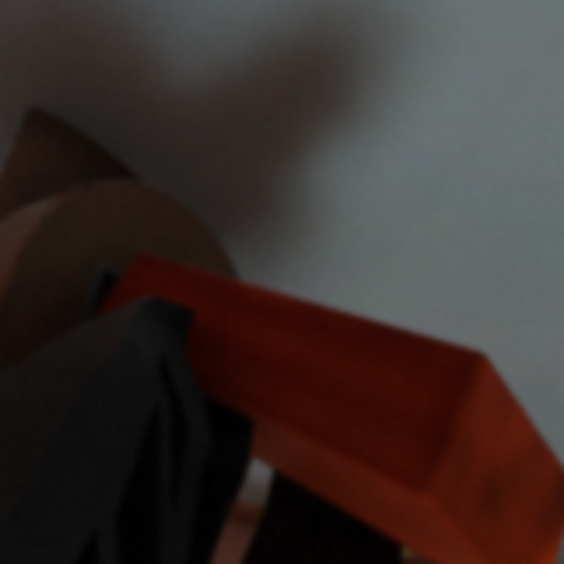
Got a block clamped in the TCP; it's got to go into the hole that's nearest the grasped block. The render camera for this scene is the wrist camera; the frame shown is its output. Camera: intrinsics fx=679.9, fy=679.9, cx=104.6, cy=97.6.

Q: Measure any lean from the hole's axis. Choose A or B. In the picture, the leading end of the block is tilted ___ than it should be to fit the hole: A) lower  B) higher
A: B
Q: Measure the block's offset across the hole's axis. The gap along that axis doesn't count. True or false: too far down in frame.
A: False
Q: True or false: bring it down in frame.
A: True
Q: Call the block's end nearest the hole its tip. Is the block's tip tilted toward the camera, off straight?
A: No.
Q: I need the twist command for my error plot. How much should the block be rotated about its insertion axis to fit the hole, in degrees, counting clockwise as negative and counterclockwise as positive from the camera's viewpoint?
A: 8°
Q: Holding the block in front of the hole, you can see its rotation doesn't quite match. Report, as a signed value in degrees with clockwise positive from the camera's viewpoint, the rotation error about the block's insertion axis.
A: +8 degrees
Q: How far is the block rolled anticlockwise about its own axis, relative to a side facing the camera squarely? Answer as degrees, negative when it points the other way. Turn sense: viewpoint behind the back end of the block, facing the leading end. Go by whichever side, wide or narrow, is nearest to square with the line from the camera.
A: -17
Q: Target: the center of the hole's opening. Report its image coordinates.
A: (150, 353)
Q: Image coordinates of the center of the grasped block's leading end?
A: (159, 334)
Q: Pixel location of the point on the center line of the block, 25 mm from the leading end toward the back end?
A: (266, 382)
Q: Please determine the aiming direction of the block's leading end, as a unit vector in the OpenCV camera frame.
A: [-0.54, 0.02, 0.84]
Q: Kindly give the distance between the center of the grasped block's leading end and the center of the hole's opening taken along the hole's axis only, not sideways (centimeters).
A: 0.36
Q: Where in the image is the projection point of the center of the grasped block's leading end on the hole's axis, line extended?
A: (165, 352)
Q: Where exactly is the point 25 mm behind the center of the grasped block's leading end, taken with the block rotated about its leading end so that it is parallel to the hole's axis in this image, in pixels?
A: (278, 320)
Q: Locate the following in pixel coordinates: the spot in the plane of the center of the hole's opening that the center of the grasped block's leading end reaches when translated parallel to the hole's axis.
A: (144, 336)
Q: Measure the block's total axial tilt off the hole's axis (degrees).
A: 21
